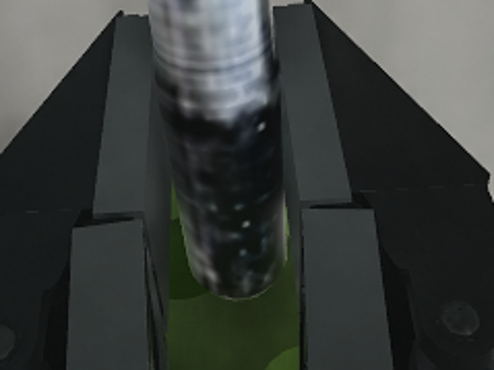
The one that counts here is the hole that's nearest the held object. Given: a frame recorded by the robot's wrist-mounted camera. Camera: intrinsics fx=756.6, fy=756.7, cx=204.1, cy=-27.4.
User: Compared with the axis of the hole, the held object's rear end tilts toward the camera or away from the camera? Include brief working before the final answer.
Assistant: If it were straight, the held object would be seen about 41° from end-on
It's seen about 43° from end-on
Its rear end leans 43 - 41 = 2° away from the camera, so its leading end points toward the camera
So: Away
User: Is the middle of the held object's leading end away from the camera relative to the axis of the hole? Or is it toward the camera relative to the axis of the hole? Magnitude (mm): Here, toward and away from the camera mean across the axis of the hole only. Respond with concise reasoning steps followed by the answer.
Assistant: Leading end at (238, 269), hole at (184, 255)
Gap along the axis ≈ 3.0 mm
Pushed straight in, it lands at (240, 281)
Its miss has a component of 34.0 px toward the camera
Scale that way ≈ 4.48 px/mm
Offset = 34.0 / 4.48 = 7.6 mm
So: 7.6 mm toward
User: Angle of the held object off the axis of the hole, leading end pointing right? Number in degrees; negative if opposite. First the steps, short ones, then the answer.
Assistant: Leading end at (238, 269)
30 mm back along its center line: (223, 129)
If it were straight, that would be at (222, 133)
The difference has a component of 1.9 px right
At about 6.42 px/mm, that's 1.9 / 6.42 = 0.3 mm
Its rear end leans asin(0.3 / 30) = 1° that way, so its leading end points left
So: -1
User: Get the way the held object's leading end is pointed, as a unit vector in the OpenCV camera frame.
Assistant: [0.10, 0.89, 0.44]
